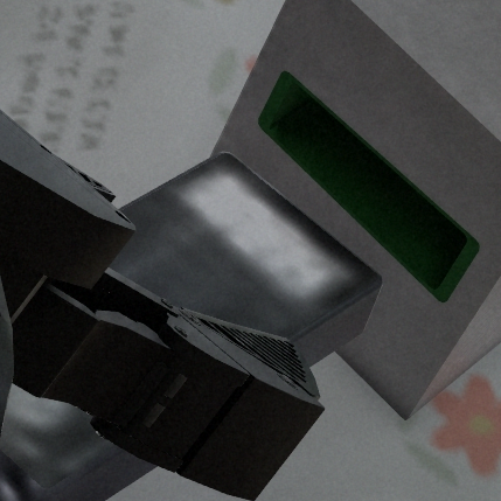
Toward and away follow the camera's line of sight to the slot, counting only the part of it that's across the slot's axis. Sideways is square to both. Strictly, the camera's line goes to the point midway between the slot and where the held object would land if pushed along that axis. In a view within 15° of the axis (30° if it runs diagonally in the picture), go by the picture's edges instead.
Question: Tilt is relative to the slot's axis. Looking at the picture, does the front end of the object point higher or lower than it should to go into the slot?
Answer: lower
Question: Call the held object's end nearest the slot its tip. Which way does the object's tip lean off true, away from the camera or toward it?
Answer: Away
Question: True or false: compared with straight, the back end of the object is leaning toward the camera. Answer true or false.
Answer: true
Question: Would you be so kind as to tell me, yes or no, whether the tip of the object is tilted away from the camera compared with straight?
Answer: Yes
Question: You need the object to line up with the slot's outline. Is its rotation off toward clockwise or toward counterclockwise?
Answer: It's off toward counterclockwise.
